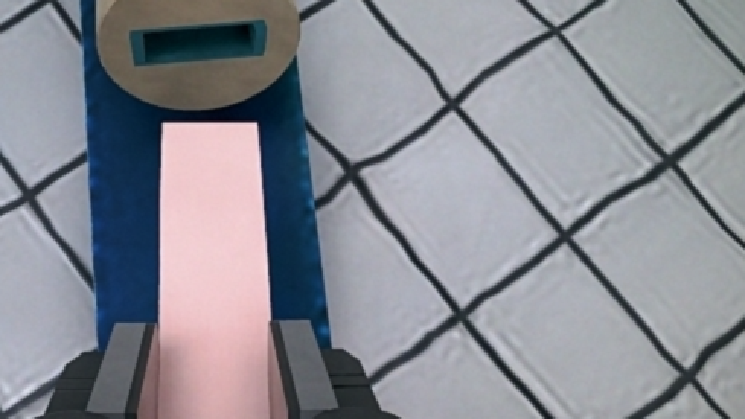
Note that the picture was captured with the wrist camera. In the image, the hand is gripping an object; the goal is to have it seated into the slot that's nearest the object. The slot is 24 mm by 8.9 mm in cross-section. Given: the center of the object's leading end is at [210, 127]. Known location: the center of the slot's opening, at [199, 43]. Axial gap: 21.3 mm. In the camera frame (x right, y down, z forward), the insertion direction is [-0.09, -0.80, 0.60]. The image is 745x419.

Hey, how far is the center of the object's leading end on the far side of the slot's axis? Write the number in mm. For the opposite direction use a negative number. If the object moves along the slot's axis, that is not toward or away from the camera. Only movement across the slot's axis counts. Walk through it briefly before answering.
Leading end at [210, 127], slot at [199, 43]
Gap along the axis ≈ 21.3 mm
Pushed straight in, it lands at [202, 50]
Its miss has a component of 7.6 px away from the camera
Scale that way ≈ 3.38 px/mm
Offset = 7.6 / 3.38 = 2.2 mm
So: 2.2

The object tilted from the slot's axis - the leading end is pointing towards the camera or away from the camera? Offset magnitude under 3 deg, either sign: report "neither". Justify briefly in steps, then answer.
If it were straight, the object would be seen about 50° from end-on
It's seen about 56° from end-on
Its tail end leans 56 - 50 = 6° away from the camera, so its leading end points towards the camera
So: towards

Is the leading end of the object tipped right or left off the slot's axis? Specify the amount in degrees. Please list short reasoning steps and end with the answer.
Leading end at [210, 127]
50 mm back along its center line: [213, 368]
If it were straight, that would be at [234, 354]
The difference has a component of 22.6 px left
At about 5.88 px/mm, that's 22.6 / 5.88 = 3.8 mm
Its tail end leans asin(3.8 / 50) = 4° that way, so its leading end points right
So: right, 4 deg

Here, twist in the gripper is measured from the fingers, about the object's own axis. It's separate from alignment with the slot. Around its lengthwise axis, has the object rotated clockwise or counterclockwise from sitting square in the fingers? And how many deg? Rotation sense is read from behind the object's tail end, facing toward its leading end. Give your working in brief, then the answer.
Across its leading end, its midline runs from [163, 127] to [258, 126]
Square in the fingers, that would run from [163, 127] to [257, 126]
So it's rolled about 1° counterclockwise
So: counterclockwise, 1 deg

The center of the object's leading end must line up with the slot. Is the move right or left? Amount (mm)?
left, 0.6 mm

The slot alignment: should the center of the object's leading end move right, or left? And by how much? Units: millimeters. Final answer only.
left, 0.6 mm

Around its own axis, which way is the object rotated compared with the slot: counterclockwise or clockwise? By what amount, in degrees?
clockwise, 1 deg

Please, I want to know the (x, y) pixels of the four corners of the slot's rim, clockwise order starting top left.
[140, 32], [255, 23], [255, 53], [144, 62]

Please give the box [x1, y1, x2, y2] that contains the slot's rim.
[140, 23, 255, 62]

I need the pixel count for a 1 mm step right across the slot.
4.7

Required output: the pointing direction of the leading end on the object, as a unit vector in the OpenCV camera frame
[-0.01, -0.86, 0.51]
